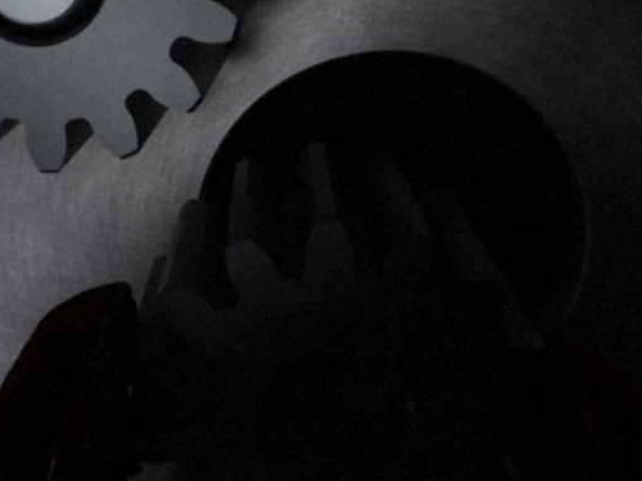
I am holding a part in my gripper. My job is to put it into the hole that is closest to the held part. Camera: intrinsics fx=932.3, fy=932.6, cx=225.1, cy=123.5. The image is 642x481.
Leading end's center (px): (320, 308)
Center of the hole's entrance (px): (387, 242)
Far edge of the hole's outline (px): (395, 412)
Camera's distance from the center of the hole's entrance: 12.5 cm
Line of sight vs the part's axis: 26°
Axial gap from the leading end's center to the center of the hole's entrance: 11.0 mm
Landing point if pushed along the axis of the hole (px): (321, 270)
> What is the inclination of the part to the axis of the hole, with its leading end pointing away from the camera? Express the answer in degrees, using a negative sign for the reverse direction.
+1
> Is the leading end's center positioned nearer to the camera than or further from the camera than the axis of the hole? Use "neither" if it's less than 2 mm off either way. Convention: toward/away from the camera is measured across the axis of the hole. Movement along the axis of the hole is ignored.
Further
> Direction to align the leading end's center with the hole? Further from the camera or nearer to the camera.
Nearer
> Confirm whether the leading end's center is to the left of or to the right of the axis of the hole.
Left
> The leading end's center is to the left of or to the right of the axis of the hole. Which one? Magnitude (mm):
Left, 8.9 mm
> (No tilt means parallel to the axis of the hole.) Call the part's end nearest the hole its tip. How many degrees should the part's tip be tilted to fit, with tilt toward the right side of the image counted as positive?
4°
